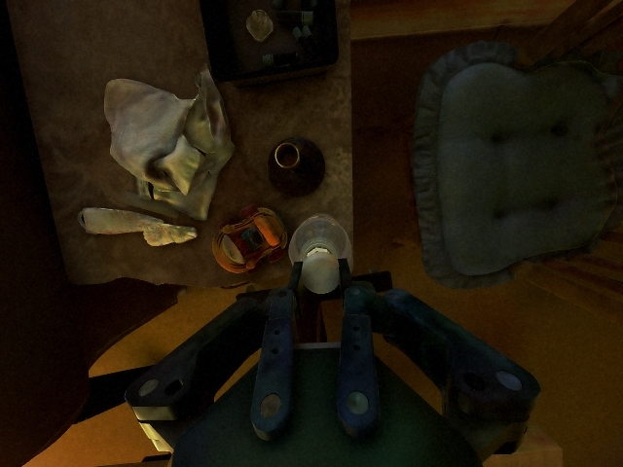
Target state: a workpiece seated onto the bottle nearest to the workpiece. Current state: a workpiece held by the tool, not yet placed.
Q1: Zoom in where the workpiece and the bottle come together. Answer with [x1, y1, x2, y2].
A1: [280, 190, 380, 290]
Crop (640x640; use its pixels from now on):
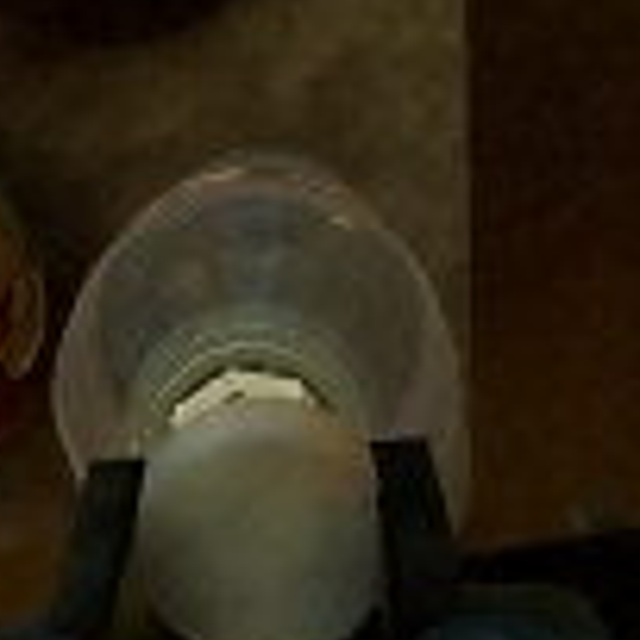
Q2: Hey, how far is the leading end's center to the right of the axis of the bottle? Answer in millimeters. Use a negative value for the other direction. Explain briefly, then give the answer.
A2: Leading end at (263, 512), bottle at (250, 469)
Gap along the axis ≈ 16.2 mm
Pushed straight on, it lands at (264, 472)
Its miss has a component of 13.9 px right
Scale that way ≈ 8.07 px/mm
Offset = 13.9 / 8.07 = 1.7 mm
=> 1.7
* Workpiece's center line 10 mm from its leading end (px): (262, 549)
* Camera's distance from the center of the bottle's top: 17.4 cm
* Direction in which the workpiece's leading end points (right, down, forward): [0.05, -0.23, 0.97]
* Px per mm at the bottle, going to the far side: 7.7
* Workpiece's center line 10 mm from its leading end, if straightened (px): (263, 541)
